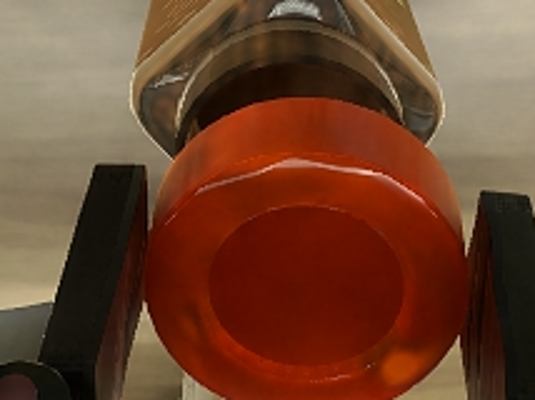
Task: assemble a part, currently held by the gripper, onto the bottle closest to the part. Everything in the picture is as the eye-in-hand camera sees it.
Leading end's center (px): (307, 235)
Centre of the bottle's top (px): (292, 165)
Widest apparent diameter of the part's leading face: 308 px
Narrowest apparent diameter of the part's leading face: 261 px
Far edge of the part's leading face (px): (317, 358)
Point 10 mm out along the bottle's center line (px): (294, 194)
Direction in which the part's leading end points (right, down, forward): [0.01, -0.48, 0.87]
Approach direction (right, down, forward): [-0.04, -0.43, 0.90]
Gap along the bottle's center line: 0.0196 m
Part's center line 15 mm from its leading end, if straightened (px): (312, 290)
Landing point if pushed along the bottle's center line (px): (302, 174)
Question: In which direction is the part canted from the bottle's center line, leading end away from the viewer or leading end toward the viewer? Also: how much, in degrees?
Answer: Toward, 3°
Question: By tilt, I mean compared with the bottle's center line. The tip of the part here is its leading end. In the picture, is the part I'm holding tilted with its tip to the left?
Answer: No
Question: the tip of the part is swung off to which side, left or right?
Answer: right
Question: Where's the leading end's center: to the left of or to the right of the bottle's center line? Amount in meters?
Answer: Right, 0.0015 m
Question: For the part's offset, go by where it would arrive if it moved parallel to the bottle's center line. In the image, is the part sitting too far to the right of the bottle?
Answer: Yes
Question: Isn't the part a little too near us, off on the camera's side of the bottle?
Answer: No
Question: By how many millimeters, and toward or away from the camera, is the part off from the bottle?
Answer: 1.7 mm away from the camera.
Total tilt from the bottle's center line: 5°
